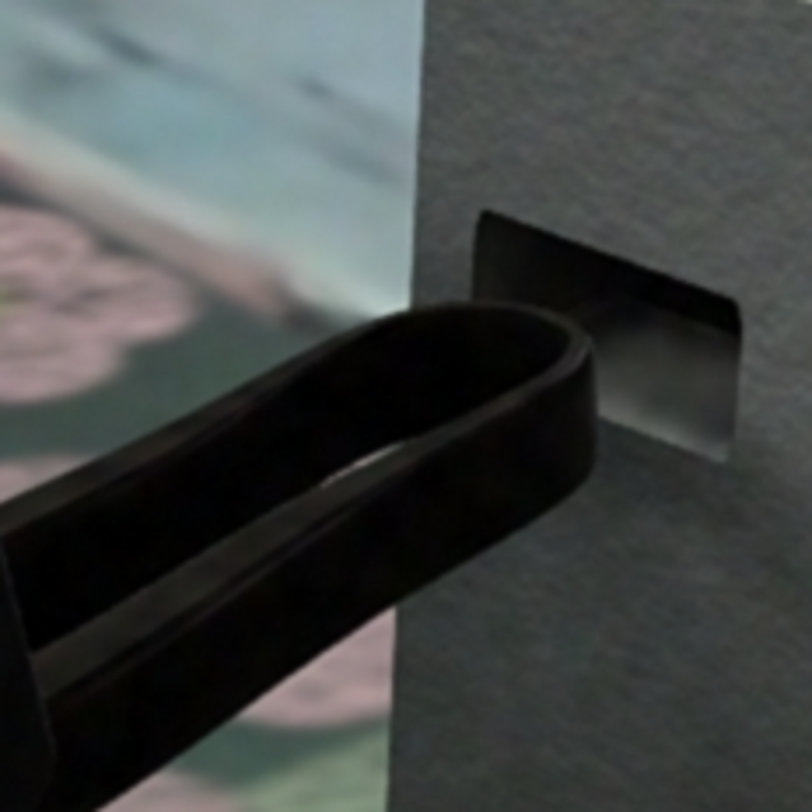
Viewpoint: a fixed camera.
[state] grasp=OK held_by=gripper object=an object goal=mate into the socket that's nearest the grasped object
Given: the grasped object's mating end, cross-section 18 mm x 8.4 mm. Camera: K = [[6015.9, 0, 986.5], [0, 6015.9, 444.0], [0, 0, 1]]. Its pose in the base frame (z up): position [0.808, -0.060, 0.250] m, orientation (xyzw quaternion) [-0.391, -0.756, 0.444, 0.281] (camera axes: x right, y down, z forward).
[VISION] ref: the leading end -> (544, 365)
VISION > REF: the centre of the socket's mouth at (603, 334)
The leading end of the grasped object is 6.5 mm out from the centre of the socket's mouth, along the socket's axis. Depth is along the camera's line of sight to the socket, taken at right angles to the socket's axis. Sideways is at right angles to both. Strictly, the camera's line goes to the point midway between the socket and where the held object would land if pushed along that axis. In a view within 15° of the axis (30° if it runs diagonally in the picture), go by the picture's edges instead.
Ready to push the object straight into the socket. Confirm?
No. Turn the object 7° clockwise, as seen from its tail end. Then push it straight in.
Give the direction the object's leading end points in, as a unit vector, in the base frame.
[-1.00, 0.00, 0.00]
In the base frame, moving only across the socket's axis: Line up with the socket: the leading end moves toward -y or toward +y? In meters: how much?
0.0000 m
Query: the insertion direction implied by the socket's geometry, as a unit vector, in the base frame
[-1.00, 0.00, 0.00]
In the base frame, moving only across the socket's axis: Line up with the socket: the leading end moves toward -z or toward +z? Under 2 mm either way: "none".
none
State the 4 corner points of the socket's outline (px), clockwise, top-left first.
(475, 205), (744, 302), (732, 466), (466, 366)
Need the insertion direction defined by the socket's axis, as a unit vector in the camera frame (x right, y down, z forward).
[0.54, -0.34, 0.77]
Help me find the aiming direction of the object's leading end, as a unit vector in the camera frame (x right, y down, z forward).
[0.53, -0.34, 0.77]
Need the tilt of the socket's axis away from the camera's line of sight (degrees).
42
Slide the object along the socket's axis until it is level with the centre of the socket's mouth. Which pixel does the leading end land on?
(603, 332)
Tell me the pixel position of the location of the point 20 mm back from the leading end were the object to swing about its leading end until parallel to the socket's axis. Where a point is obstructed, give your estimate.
(349, 473)
